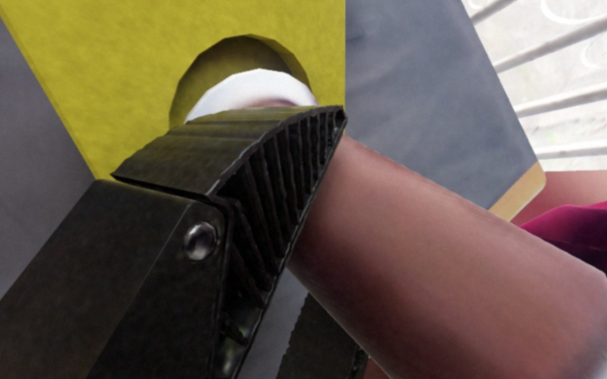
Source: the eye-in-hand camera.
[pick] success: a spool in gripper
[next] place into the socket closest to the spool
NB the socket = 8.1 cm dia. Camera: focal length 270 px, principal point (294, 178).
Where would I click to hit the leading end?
(258, 153)
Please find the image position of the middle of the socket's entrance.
(255, 127)
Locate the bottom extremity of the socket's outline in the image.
(221, 202)
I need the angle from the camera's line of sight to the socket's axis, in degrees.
36
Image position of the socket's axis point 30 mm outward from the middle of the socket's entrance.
(295, 144)
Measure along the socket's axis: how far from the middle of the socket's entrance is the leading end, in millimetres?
7.0 mm
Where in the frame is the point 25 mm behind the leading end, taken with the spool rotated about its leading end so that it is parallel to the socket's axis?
(291, 171)
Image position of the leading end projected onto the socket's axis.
(263, 131)
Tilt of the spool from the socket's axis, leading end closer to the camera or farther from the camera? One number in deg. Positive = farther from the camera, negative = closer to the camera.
+1
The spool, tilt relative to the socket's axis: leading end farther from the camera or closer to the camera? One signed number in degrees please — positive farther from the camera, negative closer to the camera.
+1
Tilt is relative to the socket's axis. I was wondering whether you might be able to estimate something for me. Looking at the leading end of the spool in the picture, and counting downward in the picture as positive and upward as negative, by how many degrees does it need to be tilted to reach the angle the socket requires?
+7°
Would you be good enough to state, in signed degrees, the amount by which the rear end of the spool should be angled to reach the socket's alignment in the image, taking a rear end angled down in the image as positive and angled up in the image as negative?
-7°
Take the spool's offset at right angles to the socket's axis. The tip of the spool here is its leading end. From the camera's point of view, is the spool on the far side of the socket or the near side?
The far side
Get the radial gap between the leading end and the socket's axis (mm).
11.2
